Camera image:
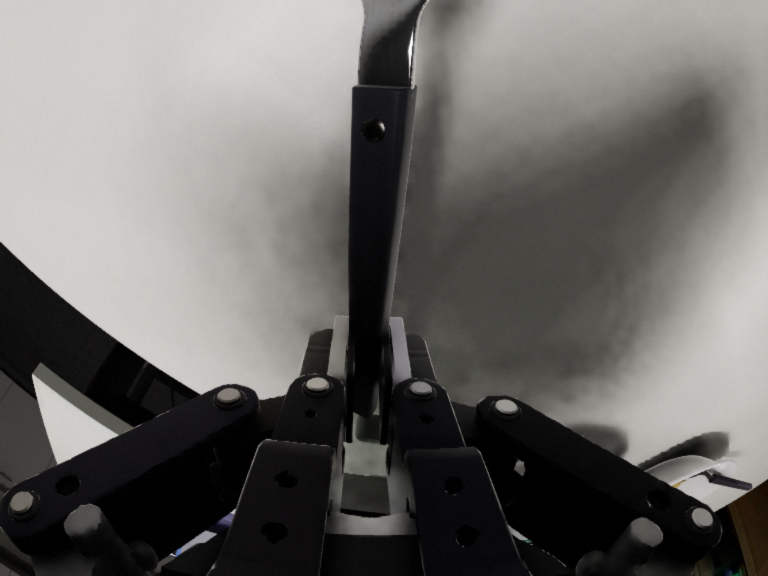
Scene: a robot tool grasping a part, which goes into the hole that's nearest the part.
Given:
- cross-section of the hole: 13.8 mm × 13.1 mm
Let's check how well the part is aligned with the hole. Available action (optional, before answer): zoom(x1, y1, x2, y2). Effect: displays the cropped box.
zoom(320, 330, 440, 450)
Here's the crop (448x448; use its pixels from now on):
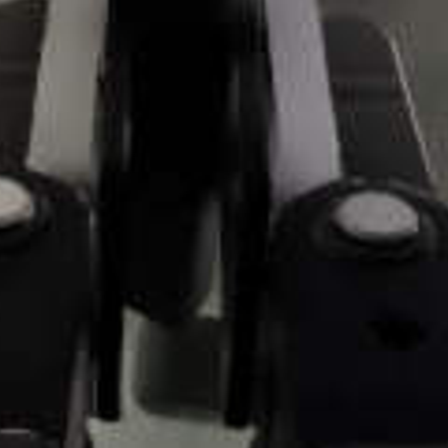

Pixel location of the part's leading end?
[164, 289]

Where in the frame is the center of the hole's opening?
[200, 367]

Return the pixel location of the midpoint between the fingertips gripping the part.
[174, 47]

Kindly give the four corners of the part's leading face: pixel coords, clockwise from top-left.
[145, 241], [222, 276], [184, 339], [105, 302]

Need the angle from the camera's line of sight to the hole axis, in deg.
30

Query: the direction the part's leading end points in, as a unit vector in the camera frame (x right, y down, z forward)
[-0.07, 0.75, 0.66]

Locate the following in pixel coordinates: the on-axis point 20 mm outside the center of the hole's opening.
[215, 260]

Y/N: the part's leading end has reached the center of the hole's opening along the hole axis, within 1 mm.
No

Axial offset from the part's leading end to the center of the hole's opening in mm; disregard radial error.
6 mm

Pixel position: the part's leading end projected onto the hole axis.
[204, 336]

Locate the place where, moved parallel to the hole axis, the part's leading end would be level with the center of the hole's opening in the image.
[161, 322]

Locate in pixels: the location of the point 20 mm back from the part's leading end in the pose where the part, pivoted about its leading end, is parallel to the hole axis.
[175, 170]

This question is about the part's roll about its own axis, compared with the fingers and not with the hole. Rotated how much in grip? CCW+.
-27°

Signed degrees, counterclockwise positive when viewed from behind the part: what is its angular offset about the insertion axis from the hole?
-21

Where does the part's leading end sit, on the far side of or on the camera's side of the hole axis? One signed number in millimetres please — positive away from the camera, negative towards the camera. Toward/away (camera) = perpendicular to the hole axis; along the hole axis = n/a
5

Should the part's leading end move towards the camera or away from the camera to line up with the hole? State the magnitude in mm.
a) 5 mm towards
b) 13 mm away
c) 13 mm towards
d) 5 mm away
a

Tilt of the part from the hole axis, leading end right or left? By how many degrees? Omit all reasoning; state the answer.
1° right

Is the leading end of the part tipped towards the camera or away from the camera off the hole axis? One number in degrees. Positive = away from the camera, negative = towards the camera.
4

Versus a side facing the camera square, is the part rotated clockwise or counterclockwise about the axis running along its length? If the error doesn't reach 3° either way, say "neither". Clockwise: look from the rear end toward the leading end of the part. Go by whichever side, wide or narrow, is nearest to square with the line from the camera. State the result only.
Clockwise
